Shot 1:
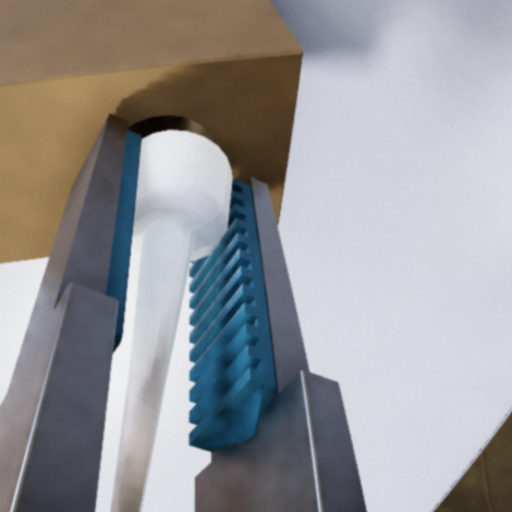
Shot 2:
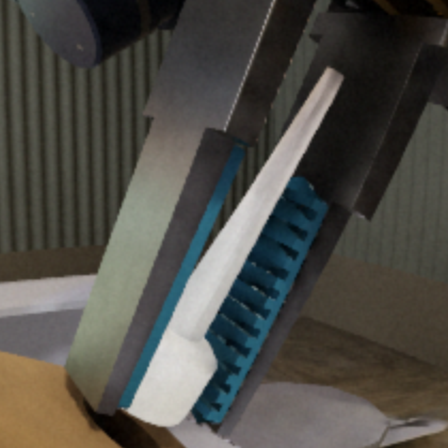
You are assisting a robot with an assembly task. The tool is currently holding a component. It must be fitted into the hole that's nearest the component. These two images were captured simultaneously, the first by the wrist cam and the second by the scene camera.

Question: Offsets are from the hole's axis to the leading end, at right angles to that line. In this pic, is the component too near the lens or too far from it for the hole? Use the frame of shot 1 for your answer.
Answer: Too near
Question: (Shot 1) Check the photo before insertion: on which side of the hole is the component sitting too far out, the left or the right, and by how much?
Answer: The right, 2.4 mm
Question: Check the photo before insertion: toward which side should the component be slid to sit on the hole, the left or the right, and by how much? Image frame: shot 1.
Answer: The left, 2.4 mm
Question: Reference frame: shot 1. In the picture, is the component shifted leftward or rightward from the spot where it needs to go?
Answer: It's shifted rightward.
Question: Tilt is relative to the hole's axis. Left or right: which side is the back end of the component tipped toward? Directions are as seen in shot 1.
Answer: Left
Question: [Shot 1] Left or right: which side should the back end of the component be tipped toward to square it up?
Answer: Right
